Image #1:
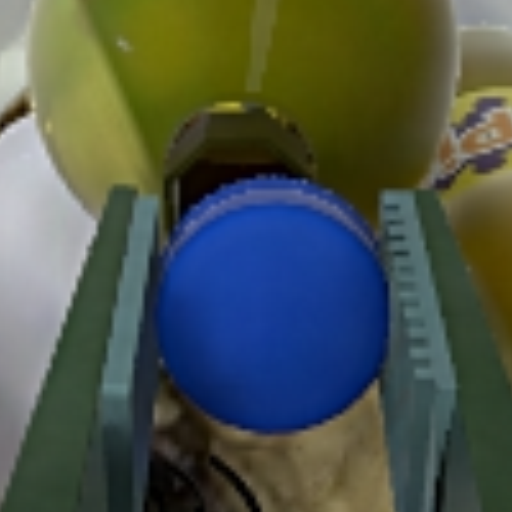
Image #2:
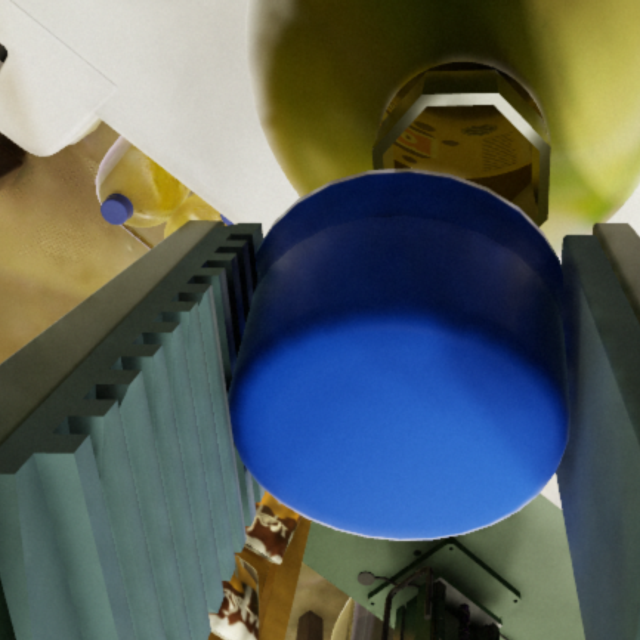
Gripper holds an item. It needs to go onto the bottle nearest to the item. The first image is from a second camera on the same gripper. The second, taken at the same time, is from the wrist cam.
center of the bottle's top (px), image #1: (239,207)
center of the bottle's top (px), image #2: (460,185)
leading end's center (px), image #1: (272,293)
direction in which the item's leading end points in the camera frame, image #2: [0.02, -0.73, 0.69]
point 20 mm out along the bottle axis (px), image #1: (238,257)
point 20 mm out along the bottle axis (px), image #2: (458,240)
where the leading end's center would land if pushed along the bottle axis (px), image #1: (269,199)
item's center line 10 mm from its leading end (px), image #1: (273,309)

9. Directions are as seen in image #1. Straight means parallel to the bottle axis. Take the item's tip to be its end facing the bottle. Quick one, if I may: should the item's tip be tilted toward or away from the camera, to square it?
Toward

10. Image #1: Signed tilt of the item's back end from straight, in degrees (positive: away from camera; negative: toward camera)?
-13°
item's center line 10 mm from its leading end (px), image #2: (403,379)
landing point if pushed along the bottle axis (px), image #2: (425,195)
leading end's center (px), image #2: (409,311)
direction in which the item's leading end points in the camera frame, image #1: [0.02, -0.04, 1.00]

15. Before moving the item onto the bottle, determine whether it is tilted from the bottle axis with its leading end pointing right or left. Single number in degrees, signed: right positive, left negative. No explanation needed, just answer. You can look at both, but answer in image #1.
0

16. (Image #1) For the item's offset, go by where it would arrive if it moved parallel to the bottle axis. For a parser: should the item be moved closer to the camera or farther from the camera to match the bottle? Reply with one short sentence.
It should be moved farther from the camera.

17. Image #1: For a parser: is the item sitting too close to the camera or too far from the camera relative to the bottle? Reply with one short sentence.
It is too close to the camera.

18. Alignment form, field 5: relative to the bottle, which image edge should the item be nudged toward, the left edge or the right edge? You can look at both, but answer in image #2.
Right edge

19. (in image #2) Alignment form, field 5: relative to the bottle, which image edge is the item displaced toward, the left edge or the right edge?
Left edge
